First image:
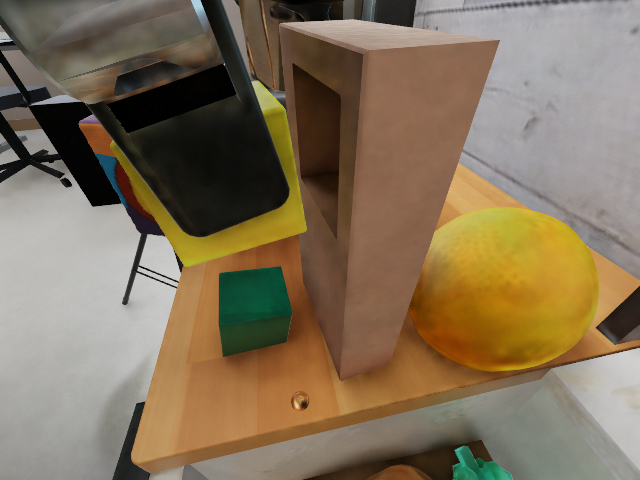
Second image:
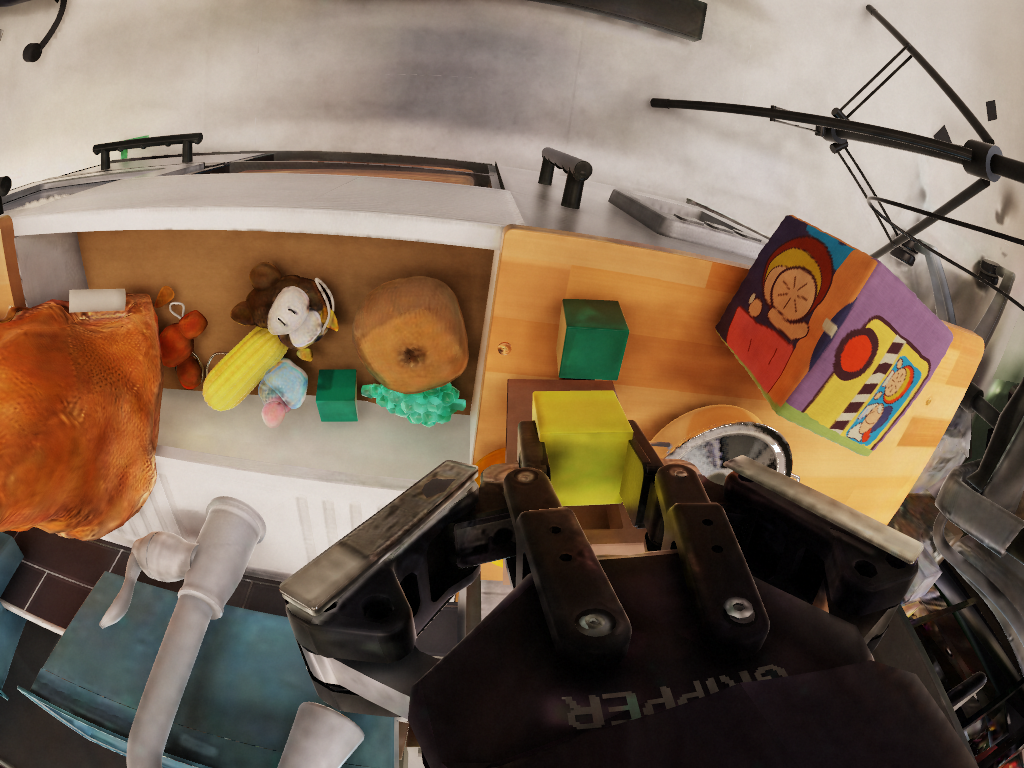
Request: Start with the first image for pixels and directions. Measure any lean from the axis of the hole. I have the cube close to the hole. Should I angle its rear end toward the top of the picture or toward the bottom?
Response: Top
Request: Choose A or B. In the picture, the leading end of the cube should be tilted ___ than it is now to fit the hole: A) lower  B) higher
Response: A
